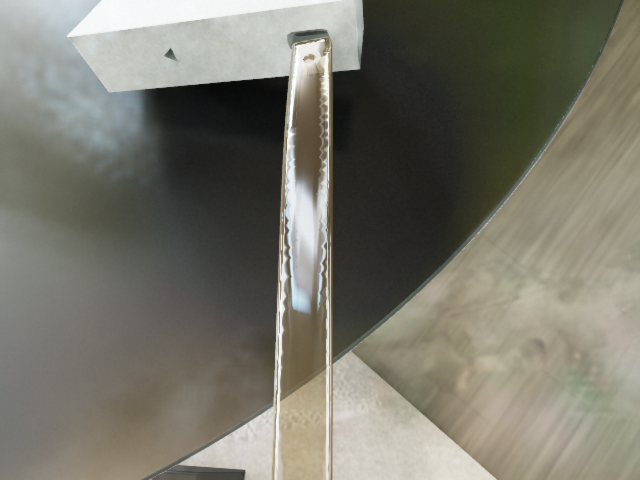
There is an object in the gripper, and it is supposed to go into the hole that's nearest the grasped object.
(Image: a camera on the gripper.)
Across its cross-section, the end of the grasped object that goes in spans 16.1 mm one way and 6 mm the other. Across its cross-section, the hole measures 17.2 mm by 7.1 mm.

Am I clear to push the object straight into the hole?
No. Tilt the object's tail end 7° left and 2° closer to the camera, pivoting on its leading end. Move the object 1.8 mm left. Then push it straight in.
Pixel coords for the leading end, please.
x=312, y=44
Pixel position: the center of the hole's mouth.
x=308, y=39
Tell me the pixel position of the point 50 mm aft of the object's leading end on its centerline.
x=309, y=137
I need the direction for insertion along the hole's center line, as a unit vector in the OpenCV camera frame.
[0.11, -0.84, 0.53]
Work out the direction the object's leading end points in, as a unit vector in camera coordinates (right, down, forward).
[0.01, -0.88, 0.47]
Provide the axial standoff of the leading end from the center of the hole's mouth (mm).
1.9 mm
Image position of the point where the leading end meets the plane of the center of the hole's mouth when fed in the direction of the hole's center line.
x=312, y=41
